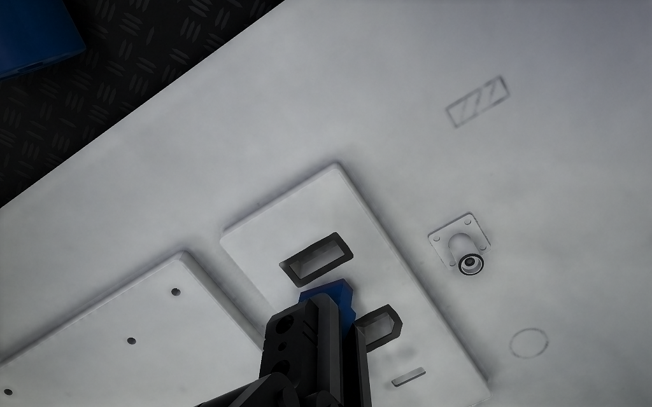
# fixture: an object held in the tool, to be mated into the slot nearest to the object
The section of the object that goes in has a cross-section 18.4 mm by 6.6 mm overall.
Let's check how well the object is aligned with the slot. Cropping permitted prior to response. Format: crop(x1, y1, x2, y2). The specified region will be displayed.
crop(240, 220, 370, 350)
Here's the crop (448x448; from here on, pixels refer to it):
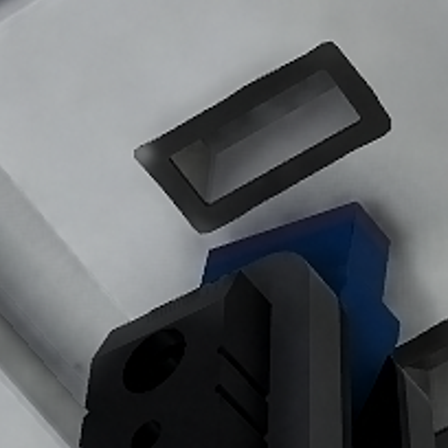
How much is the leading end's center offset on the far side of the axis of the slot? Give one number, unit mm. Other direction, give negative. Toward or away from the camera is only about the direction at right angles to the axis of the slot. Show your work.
Leading end at [298, 245], slot at [264, 139]
Gap along the axis ≈ 4.2 mm
Pushed straight in, it lands at [298, 222]
Its miss has a component of 81.5 px to the far side
Scale that way ≈ 8.29 px/mm
Offset = 81.5 / 8.29 = 9.8 mm
Answer: 9.8
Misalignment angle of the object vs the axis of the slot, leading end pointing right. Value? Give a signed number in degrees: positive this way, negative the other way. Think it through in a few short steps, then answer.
Leading end at [298, 245]
10 mm back along its center line: [283, 324]
If it were straight, that would be at [296, 304]
The difference has a component of 12.2 px left
At about 10.28 px/mm, that's 12.2 / 10.28 = 1.2 mm
Its tail end leans asin(1.2 / 10) = 7° that way, so its leading end points right
Answer: 7
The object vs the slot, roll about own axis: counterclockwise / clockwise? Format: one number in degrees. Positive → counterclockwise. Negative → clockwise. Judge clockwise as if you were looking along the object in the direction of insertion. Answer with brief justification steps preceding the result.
Across its leading end, its midline runs from [225, 269] to [374, 221]
Matched to the slot, that would run from [226, 270] to [373, 220]
So it's rolled about 1° clockwise
Answer: -1
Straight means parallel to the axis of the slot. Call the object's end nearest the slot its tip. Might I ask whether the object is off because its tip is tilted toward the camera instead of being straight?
Yes
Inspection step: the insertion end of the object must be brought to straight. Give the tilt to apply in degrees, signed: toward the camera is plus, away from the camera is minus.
-16°
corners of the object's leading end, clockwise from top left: [207, 250], [356, 200], [391, 241], [243, 287]
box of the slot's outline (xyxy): [174, 72, 359, 204]
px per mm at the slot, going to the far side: 8.5
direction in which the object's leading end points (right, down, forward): [0.14, -0.63, 0.76]
